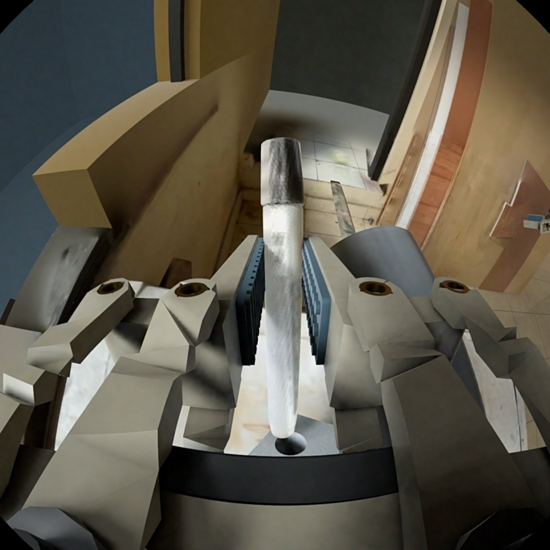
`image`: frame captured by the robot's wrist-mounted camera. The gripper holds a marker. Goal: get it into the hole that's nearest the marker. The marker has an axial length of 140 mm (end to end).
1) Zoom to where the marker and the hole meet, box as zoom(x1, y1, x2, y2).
zoom(180, 340, 330, 490)
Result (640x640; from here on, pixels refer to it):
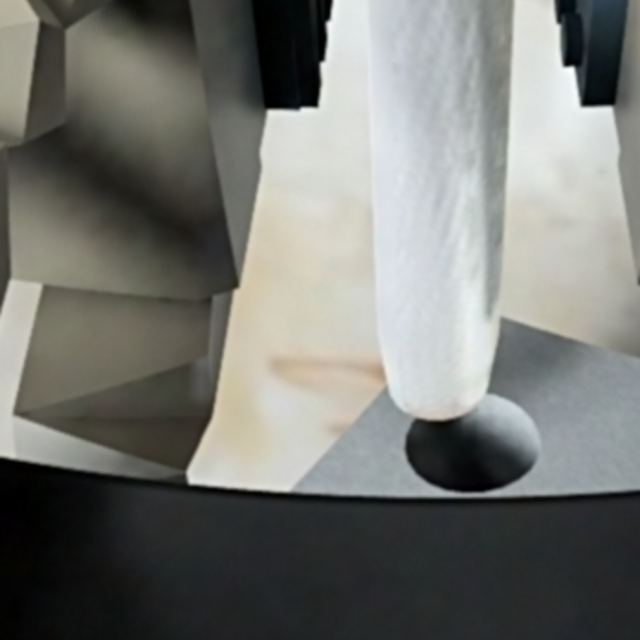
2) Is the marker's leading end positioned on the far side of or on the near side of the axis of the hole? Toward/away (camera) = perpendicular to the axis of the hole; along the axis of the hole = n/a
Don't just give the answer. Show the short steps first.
Leading end at [436, 387], hole at [470, 441]
Gap along the axis ≈ 7.8 mm
Pushed straight in, it lands at [437, 425]
Its miss has a component of 16.3 px to the far side
Scale that way ≈ 5.39 px/mm
Offset = 16.3 / 5.39 = 3.0 mm
Answer: Far side
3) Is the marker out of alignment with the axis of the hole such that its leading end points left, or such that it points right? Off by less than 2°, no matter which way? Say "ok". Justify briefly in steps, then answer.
Leading end at [436, 387]
50 mm back along its center line: [437, 68]
If it were straight, that would be at [429, 66]
The difference has a component of 7.9 px right
At about 9.48 px/mm, that's 7.9 / 9.48 = 0.8 mm
Its rear end leans asin(0.8 / 50) = 1° that way, so its leading end points left
Answer: ok
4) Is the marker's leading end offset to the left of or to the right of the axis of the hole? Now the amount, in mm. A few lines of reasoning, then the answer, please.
Leading end at [436, 387], hole at [470, 441]
Gap along the axis ≈ 7.8 mm
Pushed straight in, it lands at [437, 425]
Its miss has a component of 33.5 px left
Scale that way ≈ 7.62 px/mm
Offset = 33.5 / 7.62 = 4.4 mm
Answer: Left, 4.4 mm
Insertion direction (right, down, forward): [0.03, 0.98, 0.20]
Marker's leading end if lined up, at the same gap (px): [471, 403]
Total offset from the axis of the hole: 5.3 mm
